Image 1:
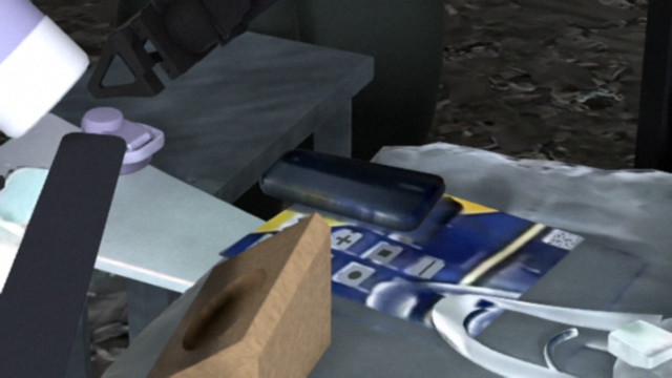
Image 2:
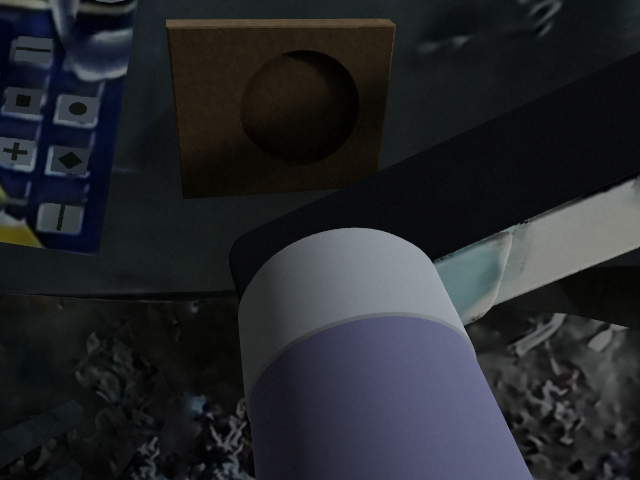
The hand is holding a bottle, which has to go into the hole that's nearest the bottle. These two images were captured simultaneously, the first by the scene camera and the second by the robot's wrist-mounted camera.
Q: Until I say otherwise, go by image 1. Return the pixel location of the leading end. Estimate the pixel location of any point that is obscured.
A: (54, 101)

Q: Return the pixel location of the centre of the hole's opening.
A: (224, 309)

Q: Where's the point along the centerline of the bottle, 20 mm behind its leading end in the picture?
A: (30, 78)

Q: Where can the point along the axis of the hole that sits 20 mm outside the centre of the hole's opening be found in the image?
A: (202, 287)

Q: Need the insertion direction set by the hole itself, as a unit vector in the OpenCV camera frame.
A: [0.65, 0.71, 0.29]

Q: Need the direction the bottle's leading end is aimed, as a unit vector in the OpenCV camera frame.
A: [0.70, 0.68, 0.20]

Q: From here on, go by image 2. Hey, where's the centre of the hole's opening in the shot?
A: (300, 111)

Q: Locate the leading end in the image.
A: (337, 297)

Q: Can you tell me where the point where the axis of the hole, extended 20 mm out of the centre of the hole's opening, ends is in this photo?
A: (307, 125)

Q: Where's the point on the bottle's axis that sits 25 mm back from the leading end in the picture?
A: (353, 354)

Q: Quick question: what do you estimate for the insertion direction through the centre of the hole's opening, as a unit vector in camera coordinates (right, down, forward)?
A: [-0.21, -0.56, 0.80]

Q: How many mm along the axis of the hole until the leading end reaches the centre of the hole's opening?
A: 164.9 mm

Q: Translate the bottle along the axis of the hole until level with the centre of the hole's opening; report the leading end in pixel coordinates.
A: (269, 112)

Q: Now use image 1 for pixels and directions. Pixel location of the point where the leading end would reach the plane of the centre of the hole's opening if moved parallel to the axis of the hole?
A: (235, 290)

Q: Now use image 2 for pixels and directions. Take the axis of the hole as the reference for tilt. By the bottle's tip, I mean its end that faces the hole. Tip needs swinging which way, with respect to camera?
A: Away from the camera.

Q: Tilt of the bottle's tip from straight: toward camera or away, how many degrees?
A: Toward, 4.8°

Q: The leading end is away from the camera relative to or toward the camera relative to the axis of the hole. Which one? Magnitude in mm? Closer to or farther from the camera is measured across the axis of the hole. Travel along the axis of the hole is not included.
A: Toward, 7.2 mm

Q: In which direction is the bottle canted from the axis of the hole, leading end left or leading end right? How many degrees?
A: Right, 3.8°

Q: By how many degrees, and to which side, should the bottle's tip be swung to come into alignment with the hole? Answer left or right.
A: 3.8 degrees, left

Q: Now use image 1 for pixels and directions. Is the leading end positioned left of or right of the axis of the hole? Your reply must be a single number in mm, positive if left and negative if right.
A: -13.5

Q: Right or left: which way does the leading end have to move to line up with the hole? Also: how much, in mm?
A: Left, 13.5 mm

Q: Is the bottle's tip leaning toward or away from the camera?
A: It's leaning toward the camera.

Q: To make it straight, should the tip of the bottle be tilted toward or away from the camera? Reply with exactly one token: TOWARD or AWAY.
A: AWAY
